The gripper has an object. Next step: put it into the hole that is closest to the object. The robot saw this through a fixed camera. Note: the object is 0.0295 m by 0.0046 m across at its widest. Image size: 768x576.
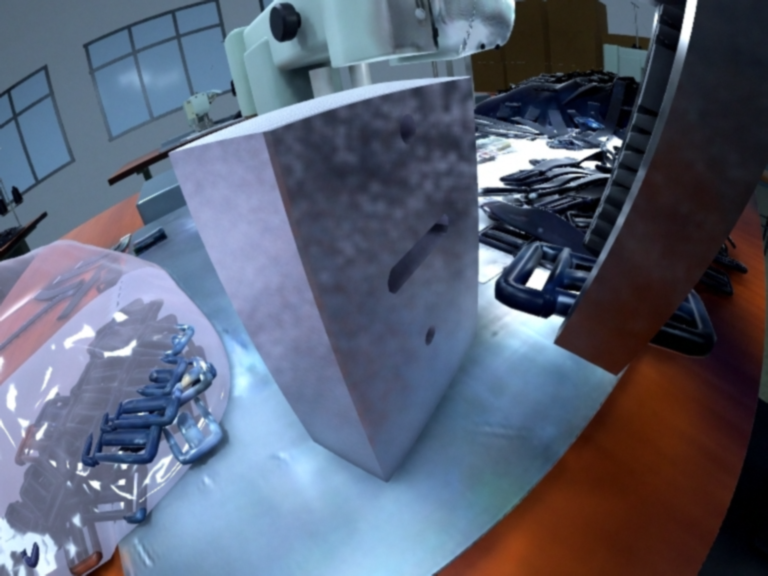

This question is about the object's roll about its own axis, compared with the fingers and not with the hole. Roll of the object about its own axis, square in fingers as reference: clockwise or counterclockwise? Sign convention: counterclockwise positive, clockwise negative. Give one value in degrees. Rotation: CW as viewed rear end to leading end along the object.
-11.5
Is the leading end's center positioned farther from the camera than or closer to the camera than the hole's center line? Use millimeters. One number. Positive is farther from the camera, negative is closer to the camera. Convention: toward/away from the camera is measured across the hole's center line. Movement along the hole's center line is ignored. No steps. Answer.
-2.9
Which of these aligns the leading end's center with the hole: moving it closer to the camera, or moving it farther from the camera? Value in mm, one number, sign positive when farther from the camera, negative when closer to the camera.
2.9
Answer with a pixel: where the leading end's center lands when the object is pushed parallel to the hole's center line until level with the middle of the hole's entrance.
[417, 246]
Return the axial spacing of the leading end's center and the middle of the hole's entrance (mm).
22.0 mm
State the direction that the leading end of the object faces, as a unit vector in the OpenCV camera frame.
[-0.81, -0.26, 0.53]
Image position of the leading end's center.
[511, 265]
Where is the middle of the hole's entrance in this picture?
[422, 249]
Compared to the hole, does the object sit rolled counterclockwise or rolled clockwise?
clockwise
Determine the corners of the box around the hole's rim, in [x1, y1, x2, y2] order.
[388, 213, 448, 293]
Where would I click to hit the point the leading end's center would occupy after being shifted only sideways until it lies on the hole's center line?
[512, 267]
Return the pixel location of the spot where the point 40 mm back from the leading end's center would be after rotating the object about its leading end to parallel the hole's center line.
[692, 309]
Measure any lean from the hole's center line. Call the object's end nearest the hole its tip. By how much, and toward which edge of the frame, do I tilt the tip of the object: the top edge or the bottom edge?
2.2° toward the bottom edge
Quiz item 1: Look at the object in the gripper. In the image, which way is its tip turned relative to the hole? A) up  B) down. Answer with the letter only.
A
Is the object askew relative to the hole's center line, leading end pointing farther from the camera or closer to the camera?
farther
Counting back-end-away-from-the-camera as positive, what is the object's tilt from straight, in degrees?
-2.1 degrees
